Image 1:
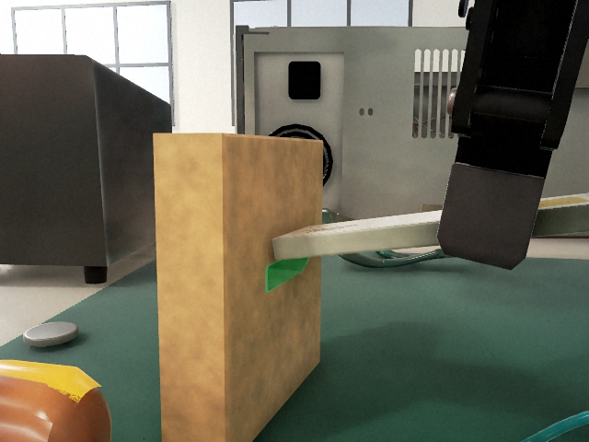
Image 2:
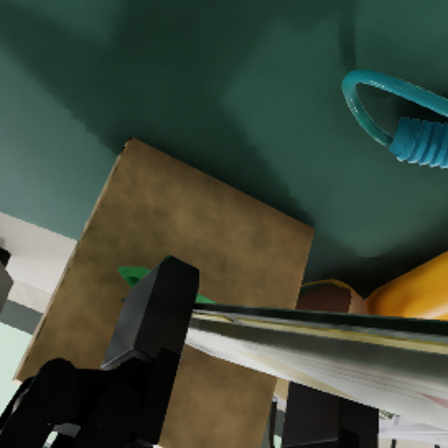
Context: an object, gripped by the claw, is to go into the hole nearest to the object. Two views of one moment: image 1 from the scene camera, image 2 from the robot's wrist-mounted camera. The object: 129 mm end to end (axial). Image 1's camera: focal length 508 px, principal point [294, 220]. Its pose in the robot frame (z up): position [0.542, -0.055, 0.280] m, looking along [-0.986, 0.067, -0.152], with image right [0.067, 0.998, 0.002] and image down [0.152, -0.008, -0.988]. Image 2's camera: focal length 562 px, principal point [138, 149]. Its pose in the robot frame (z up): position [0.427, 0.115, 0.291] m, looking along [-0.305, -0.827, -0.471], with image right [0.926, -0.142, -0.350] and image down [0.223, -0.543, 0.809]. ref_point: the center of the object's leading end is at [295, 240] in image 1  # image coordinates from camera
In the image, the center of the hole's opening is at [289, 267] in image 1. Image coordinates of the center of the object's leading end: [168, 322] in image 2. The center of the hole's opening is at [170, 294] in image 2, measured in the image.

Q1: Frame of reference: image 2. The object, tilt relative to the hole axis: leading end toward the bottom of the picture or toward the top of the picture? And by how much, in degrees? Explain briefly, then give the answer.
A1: Leading end at [168, 322]
50 mm back along its center line: [240, 337]
If it were straight, that would be at [246, 292]
The difference has a component of 38.2 px toward the bottom of the picture
At about 5.21 px/mm, that's 38.2 / 5.21 = 7.3 mm
Its tail end leans asin(7.3 / 50) = 8° that way, so its leading end points toward the top of the picture
Final answer: up, 8°

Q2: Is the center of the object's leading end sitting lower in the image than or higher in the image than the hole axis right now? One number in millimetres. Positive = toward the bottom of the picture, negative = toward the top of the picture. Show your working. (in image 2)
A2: Leading end at [168, 322], hole at [170, 294]
Gap along the axis ≈ 2.5 mm
Pushed straight in, it lands at [166, 323]
Its miss has a component of 25.1 px toward the bottom of the picture
Scale that way ≈ 3.57 px/mm
Offset = 25.1 / 3.57 = 7.0 mm
Final answer: 7.0

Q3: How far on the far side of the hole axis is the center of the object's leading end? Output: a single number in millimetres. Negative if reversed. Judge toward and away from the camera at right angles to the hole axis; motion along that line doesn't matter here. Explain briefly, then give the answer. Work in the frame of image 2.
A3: Image 2: leading end at [168, 322], hole at [170, 294]
Image 1: leading end at [295, 240], hole at [289, 267]
Let g be the gap along the axis, d the offset away from image 2's camera, and s the offset downward in image 2
s ≈ 7.0 mm
In image 2 it looks -4.2 mm out along the axis: 0.36 g + 0.93 d - 0.05 s = -4.2
In image 1 it looks 0.9 mm out along the axis: 0.93 g - 0.18 d - 0.32 s = 0.9
Solving: g = 2.4 mm, d = -5.1 mm
Final answer: -5.1

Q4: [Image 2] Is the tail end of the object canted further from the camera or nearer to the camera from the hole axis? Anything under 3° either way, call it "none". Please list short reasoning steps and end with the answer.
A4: Leading end at [168, 322]
50 mm back along its center line: [240, 337]
If it were straight, that would be at [246, 292]
The difference has a component of 22.8 px nearer to the camera
At about 4.42 px/mm, that's 22.8 / 4.42 = 5.2 mm
Its tail end leans asin(5.2 / 50) = 6° that way, so its leading end points further from the camera
Final answer: nearer

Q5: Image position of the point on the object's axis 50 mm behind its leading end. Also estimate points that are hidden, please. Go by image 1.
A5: [475, 221]

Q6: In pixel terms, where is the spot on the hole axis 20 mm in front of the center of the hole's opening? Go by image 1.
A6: [354, 273]

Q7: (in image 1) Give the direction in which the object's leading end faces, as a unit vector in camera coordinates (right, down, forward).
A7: [-0.90, 0.11, 0.41]

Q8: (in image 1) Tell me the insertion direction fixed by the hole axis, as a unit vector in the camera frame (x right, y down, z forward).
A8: [-0.93, -0.06, 0.36]

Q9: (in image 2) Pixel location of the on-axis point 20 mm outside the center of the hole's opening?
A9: [195, 281]

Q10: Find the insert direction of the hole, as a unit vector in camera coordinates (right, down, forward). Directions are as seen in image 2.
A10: [-0.27, 0.40, 0.88]

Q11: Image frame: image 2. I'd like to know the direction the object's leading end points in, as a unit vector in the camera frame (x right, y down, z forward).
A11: [-0.23, 0.23, 0.94]

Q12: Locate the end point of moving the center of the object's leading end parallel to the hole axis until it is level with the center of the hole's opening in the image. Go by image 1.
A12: [287, 240]

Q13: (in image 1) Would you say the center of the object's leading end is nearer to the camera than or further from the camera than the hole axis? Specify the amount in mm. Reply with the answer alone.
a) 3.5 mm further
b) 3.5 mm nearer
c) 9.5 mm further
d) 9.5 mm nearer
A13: b

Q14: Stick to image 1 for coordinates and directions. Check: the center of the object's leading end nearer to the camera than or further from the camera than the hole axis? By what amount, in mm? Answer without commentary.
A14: nearer, 3.5 mm
